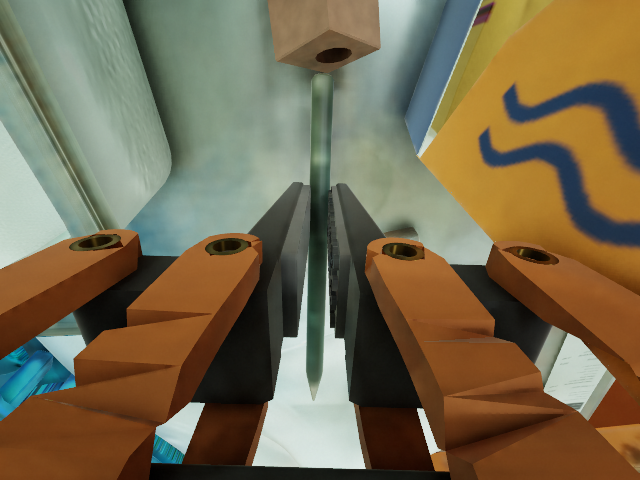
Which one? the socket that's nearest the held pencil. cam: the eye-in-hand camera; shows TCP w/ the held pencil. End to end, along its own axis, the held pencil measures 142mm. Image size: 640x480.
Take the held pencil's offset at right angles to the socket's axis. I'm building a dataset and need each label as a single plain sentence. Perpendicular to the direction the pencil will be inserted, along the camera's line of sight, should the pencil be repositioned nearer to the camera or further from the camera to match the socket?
It should be repositioned nearer to the camera.

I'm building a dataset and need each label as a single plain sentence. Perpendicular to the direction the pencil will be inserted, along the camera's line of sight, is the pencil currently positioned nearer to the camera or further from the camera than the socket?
It is positioned further from the camera.

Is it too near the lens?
No

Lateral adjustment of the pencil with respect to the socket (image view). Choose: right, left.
Right

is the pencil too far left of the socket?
yes

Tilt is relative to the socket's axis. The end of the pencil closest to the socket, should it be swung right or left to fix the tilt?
It should be swung left.

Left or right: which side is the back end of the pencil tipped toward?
Left

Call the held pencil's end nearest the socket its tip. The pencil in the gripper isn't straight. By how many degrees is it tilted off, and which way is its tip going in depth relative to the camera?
1.8°, tip away from the camera

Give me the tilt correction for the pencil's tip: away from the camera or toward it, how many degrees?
Toward the camera, 1.8°
